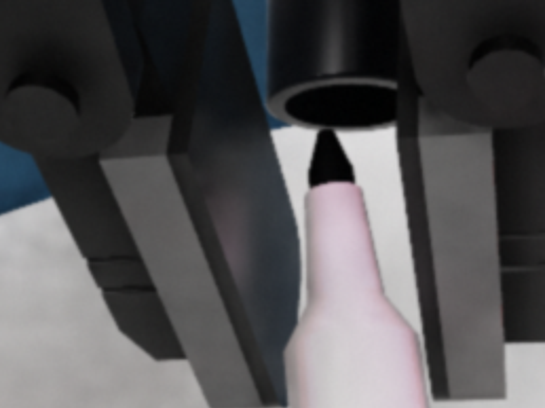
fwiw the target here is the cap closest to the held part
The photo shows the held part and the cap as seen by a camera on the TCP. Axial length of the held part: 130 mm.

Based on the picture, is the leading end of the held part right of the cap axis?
No
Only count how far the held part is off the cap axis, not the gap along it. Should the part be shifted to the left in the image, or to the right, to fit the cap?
It should be shifted to the right.
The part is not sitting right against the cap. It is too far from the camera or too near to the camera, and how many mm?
Too near to the camera, by 6.0 mm.
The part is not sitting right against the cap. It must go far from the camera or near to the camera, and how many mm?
Far from the camera, by 6.0 mm.
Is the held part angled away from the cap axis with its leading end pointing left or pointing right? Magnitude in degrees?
Left, 6 degrees
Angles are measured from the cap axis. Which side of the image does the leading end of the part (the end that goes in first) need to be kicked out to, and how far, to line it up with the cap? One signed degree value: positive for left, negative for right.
-6°
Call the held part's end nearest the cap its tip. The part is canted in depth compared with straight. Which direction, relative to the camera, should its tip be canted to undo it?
Toward the camera
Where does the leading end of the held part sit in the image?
[326, 132]
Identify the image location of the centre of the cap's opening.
[349, 106]
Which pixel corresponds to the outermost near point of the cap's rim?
[349, 83]
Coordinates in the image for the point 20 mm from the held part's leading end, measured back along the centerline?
[351, 345]
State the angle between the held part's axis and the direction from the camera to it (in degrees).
65 degrees
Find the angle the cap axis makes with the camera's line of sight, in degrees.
71 degrees
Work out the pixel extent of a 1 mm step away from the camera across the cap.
3.5
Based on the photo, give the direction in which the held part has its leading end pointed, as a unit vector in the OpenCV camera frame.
[-0.12, -0.94, 0.31]
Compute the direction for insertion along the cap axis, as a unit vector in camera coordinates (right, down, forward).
[-0.02, -0.98, 0.20]
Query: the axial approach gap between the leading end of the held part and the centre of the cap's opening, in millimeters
4.5 mm
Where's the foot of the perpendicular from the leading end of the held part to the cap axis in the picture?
[350, 152]
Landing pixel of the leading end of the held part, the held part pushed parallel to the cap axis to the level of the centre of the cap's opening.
[325, 84]
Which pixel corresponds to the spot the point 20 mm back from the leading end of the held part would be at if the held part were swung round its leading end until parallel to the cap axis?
[329, 353]
